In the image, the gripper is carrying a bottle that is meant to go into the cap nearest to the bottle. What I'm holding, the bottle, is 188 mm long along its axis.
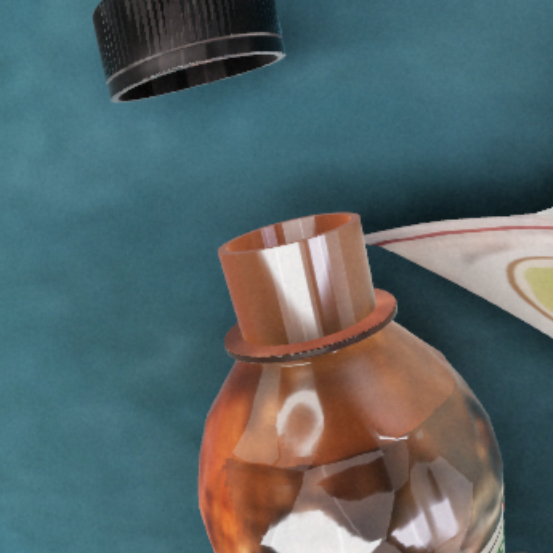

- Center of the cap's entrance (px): [198, 76]
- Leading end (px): [287, 230]
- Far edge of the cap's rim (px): [203, 84]
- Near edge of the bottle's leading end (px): [294, 243]
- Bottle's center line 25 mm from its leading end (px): [318, 357]
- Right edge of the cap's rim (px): [278, 57]
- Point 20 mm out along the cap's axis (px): [222, 182]
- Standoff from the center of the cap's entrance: 31.0 mm
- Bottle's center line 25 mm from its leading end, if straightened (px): [316, 357]
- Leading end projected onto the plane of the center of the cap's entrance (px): [251, 59]
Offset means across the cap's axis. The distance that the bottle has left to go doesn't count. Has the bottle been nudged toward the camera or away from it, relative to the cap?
Toward it
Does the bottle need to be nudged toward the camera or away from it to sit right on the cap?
Away from it
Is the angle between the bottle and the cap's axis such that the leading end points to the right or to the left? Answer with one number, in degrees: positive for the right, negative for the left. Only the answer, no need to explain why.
-0.9
